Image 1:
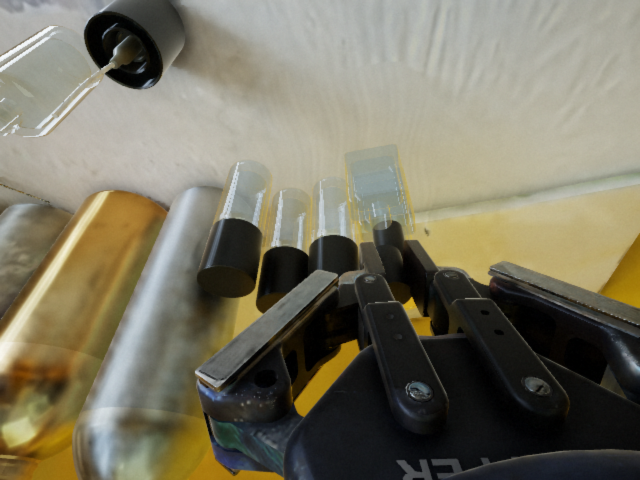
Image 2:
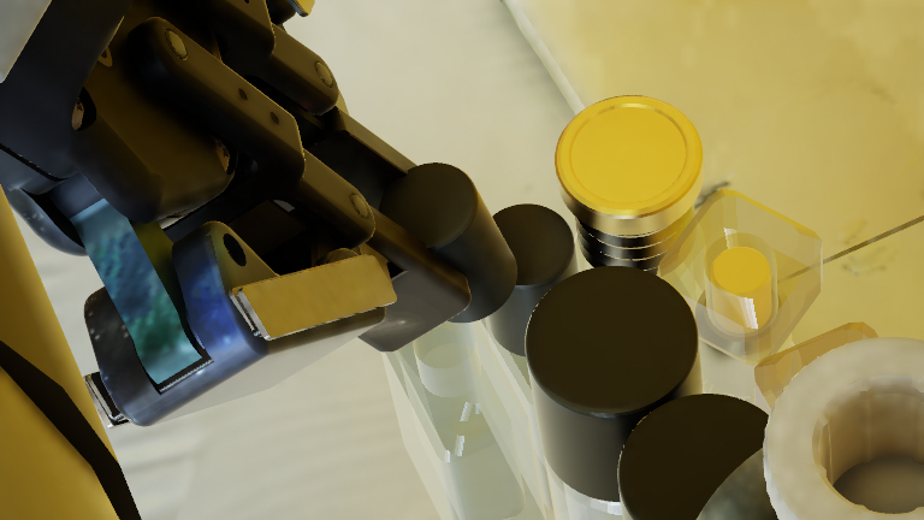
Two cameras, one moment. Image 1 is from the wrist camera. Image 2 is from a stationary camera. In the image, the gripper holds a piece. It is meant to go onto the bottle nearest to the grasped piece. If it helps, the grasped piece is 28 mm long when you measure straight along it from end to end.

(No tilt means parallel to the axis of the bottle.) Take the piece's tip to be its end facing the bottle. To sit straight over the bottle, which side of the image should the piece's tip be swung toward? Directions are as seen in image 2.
Left

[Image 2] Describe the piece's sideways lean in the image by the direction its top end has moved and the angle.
Left, 11°

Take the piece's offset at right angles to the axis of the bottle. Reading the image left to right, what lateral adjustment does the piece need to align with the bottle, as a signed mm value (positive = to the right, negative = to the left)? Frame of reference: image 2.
-7.1 mm

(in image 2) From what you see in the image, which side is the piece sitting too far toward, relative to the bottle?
The right

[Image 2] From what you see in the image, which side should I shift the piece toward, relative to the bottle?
The left
